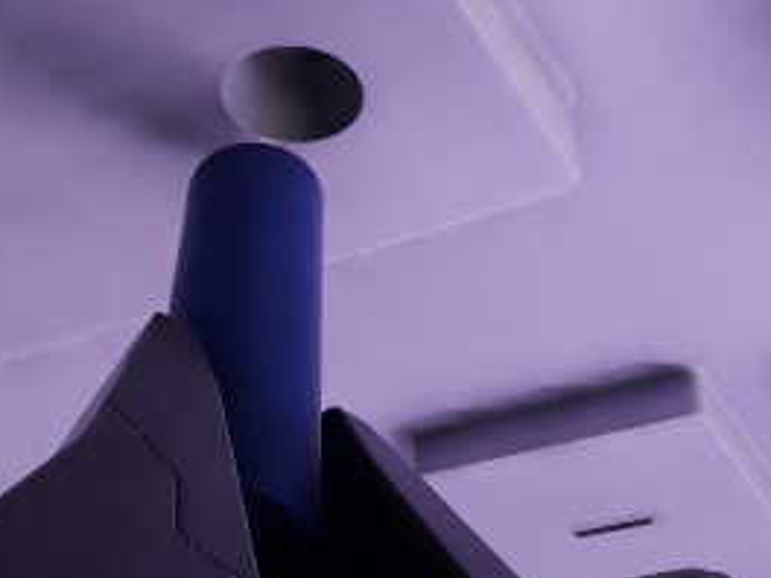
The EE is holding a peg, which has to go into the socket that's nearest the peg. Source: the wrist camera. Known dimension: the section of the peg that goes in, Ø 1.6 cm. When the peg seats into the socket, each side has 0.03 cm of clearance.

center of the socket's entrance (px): (292, 96)
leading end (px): (255, 197)
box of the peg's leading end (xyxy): [188, 140, 323, 251]
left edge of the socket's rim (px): (222, 91)
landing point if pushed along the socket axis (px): (261, 130)
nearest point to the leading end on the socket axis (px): (288, 163)
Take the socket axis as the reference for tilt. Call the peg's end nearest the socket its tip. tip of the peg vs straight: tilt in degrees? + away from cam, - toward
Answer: +15°
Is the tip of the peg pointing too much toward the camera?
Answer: No
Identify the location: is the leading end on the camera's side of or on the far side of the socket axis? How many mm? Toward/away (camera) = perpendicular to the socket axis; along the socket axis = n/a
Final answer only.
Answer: 6.5 mm to the far side
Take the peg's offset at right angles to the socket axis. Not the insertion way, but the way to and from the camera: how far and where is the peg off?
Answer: 6.5 mm too far from the camera
